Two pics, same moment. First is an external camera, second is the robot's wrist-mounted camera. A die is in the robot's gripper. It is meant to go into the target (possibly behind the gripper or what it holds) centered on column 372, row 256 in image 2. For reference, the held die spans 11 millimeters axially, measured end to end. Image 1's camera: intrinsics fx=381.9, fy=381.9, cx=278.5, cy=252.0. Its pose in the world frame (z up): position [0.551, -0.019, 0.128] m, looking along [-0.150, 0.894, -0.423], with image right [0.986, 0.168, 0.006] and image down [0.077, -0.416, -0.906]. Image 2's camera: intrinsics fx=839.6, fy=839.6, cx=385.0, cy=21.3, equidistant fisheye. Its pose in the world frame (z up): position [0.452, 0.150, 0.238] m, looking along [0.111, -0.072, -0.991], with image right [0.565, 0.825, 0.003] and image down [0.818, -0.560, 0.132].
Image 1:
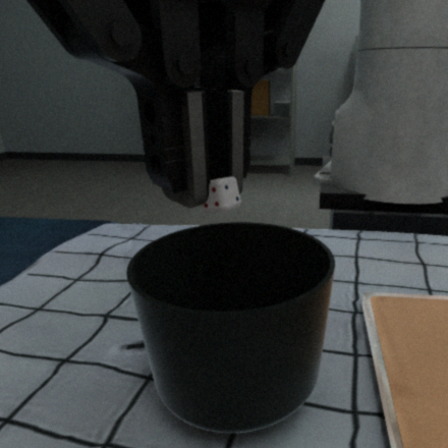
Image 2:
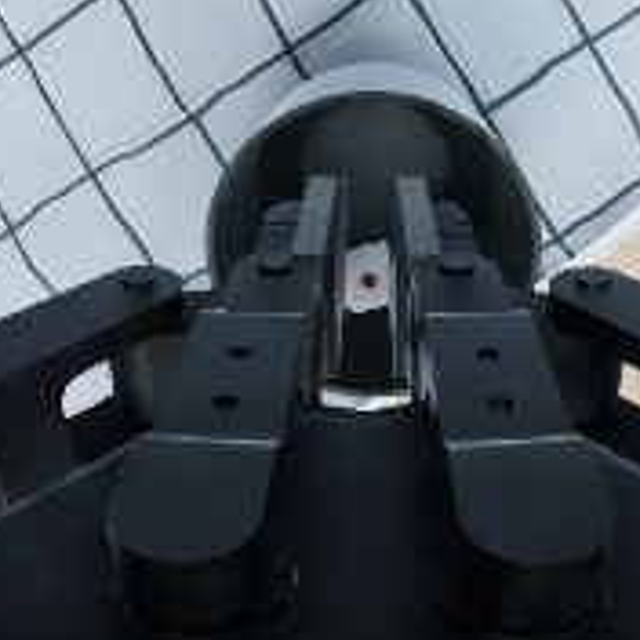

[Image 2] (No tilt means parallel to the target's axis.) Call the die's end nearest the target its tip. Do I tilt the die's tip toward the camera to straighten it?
Yes.
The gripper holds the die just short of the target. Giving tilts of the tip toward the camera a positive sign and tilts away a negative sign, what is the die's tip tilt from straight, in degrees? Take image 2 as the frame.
-15°
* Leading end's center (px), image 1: (222, 210)
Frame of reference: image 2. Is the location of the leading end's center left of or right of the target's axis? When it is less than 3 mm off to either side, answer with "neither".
neither
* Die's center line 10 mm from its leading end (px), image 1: (216, 182)
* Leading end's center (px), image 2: (369, 271)
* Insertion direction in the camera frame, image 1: [-0.01, 0.91, 0.42]
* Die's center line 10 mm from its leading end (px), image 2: (369, 280)
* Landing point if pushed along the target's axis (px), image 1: (225, 254)
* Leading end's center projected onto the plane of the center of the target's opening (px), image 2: (370, 238)
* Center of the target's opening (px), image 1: (233, 257)
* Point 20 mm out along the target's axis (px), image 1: (231, 206)
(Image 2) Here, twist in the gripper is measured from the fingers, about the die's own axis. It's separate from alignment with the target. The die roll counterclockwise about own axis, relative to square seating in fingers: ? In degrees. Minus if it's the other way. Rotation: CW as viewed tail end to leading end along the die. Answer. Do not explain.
+17
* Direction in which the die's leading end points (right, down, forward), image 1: [0.18, 0.96, 0.24]
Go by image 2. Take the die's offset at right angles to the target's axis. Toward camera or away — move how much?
4.3 mm away from the camera.
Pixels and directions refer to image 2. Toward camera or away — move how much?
4.3 mm away from the camera.
